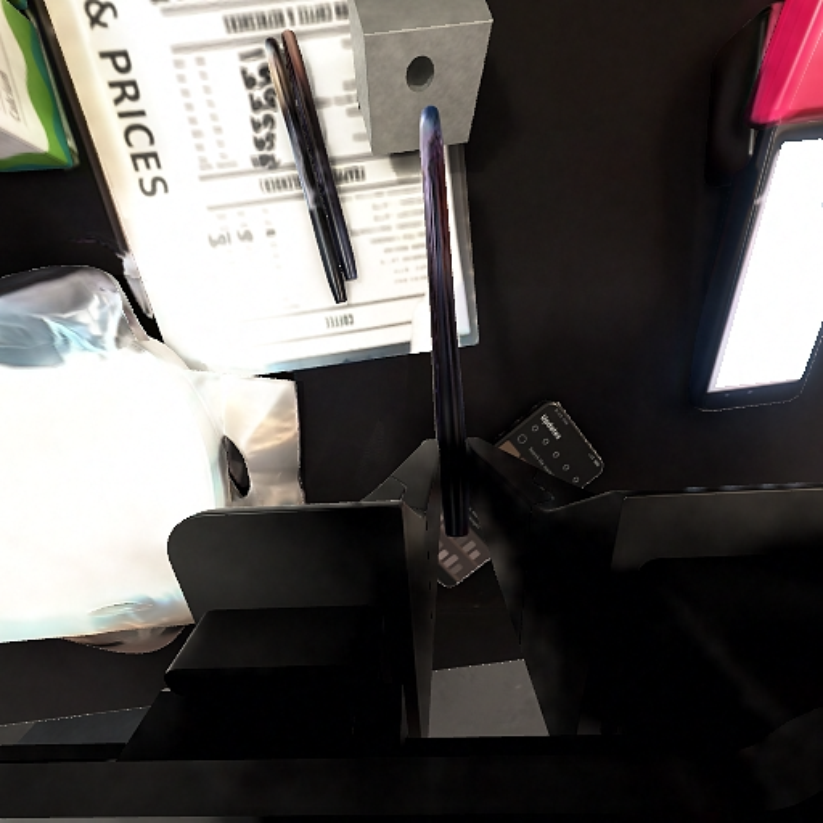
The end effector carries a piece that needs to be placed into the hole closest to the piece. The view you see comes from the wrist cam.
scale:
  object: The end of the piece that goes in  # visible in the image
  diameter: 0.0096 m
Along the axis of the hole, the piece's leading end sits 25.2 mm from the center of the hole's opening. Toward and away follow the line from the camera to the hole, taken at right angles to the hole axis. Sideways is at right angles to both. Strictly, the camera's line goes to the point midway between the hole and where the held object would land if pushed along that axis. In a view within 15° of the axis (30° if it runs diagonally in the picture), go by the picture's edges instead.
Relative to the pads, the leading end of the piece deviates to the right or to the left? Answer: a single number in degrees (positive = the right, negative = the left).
0
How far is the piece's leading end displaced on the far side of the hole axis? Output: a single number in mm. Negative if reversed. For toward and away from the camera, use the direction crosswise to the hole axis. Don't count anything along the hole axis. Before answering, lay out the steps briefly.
Leading end at (430, 114), hole at (420, 74)
Gap along the axis ≈ 25.2 mm
Pushed straight in, it lands at (415, 70)
Its miss has a component of 6.6 px nearer to the camera
Scale that way ≈ 2.63 px/mm
Offset = 6.6 / 2.63 = 2.5 mm
Answer: -2.5
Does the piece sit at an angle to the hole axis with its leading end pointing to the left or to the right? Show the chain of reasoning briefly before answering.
Leading end at (430, 114)
50 mm back along its center line: (436, 221)
If it were straight, that would be at (461, 214)
The difference has a component of 26.0 px to the left
At about 2.74 px/mm, that's 26.0 / 2.74 = 9.5 mm
Its tail end leans asin(9.5 / 50) = 11° that way, so its leading end points to the right
Answer: right
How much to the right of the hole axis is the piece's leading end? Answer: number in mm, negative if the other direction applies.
-1.1
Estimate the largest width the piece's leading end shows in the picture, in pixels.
21
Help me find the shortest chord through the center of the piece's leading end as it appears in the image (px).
19
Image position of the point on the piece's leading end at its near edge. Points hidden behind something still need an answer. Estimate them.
(426, 104)
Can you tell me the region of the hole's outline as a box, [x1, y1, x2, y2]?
[405, 55, 434, 92]
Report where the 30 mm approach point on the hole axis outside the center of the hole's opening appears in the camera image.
(437, 127)
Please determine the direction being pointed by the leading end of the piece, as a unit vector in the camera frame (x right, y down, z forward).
[-0.04, -0.99, 0.17]
